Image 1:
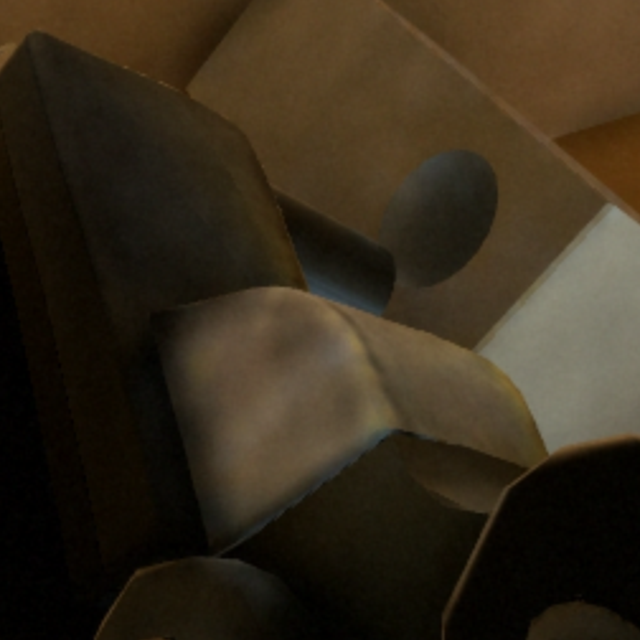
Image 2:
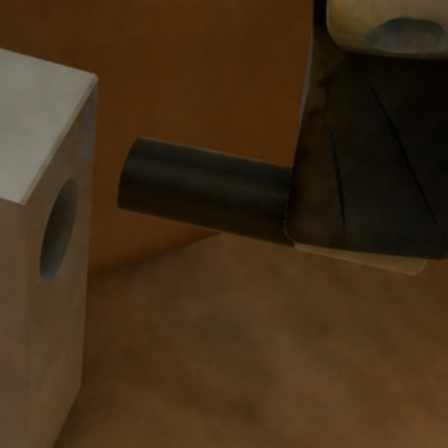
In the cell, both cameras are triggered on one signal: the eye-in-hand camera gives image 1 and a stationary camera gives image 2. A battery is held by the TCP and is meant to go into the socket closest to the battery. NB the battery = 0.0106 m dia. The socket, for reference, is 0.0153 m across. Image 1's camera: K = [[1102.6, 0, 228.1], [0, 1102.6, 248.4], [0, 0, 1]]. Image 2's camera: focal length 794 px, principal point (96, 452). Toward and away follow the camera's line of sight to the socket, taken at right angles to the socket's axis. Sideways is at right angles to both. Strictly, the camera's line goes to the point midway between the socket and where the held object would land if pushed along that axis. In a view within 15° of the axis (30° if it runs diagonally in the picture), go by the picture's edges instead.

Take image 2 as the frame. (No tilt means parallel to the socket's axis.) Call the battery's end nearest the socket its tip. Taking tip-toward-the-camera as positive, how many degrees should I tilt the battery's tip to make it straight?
3 degrees
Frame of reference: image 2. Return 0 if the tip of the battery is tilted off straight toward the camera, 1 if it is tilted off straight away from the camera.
1
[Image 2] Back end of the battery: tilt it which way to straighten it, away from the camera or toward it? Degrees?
Away from the camera, 3°
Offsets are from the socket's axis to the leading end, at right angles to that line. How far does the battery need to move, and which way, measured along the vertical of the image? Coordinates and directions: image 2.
10.4 mm toward the bottom
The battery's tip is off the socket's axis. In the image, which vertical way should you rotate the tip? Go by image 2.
Up
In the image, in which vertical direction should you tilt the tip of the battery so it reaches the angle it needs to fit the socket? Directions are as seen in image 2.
Up
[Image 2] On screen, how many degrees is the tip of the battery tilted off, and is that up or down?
3°, down
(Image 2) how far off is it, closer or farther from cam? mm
farther, 2.8 mm
